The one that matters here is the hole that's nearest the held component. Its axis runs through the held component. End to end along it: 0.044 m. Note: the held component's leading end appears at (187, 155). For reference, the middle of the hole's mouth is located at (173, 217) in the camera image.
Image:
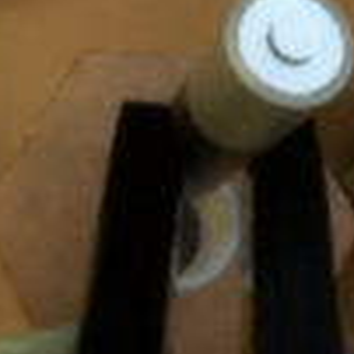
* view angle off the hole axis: 10.5°
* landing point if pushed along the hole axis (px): (165, 175)

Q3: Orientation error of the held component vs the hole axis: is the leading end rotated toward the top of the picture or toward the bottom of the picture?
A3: down

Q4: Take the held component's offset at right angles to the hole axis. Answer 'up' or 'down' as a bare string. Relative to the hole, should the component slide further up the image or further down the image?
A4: down

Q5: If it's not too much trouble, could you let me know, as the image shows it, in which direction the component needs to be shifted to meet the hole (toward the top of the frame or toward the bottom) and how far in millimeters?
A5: Toward the bottom of the frame, 5.6 mm
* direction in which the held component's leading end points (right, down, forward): [-0.14, 0.40, 0.91]
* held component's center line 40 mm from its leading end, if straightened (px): (272, 77)

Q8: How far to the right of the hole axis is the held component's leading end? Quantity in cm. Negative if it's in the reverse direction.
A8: -0.10

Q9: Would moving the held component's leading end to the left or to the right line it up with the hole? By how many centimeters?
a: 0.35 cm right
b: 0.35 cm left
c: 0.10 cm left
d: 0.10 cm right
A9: d
